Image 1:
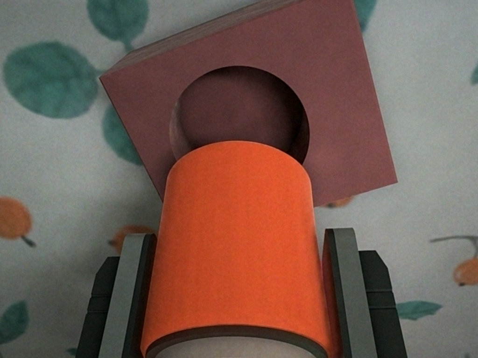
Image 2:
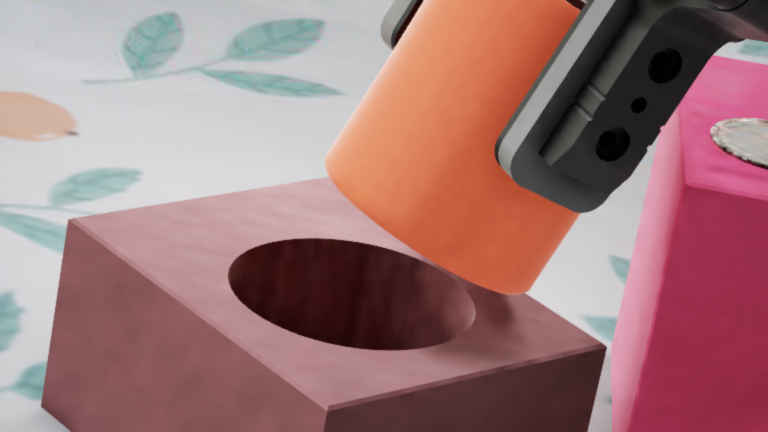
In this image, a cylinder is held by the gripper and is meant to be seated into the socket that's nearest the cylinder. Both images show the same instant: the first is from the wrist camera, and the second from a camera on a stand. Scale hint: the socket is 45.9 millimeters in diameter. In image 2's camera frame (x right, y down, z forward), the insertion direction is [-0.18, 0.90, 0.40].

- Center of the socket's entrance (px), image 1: (239, 137)
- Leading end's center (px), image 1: (239, 189)
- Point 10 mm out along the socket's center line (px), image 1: (238, 149)
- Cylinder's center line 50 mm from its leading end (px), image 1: (234, 356)
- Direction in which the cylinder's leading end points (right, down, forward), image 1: [0.02, -0.78, 0.63]
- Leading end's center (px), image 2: (424, 227)
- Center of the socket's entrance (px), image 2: (352, 292)
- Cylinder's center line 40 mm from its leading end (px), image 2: (545, 45)
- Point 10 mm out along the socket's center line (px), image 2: (361, 242)
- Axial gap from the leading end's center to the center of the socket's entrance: 13.1 mm
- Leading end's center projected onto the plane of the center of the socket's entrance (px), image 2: (411, 292)
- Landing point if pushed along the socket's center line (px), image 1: (240, 170)
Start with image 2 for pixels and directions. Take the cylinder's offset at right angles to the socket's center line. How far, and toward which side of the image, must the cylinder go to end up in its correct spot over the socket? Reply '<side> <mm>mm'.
left 10.6mm
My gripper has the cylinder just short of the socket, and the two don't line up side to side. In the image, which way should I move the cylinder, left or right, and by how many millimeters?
Left, 10.6 mm
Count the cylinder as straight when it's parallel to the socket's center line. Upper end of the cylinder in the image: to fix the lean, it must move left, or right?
left
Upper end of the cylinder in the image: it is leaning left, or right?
right
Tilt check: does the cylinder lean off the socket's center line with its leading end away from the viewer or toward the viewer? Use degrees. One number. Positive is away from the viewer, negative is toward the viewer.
-11
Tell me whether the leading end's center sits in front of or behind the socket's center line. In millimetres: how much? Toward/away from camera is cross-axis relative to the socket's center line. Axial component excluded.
Behind, 5.0 mm
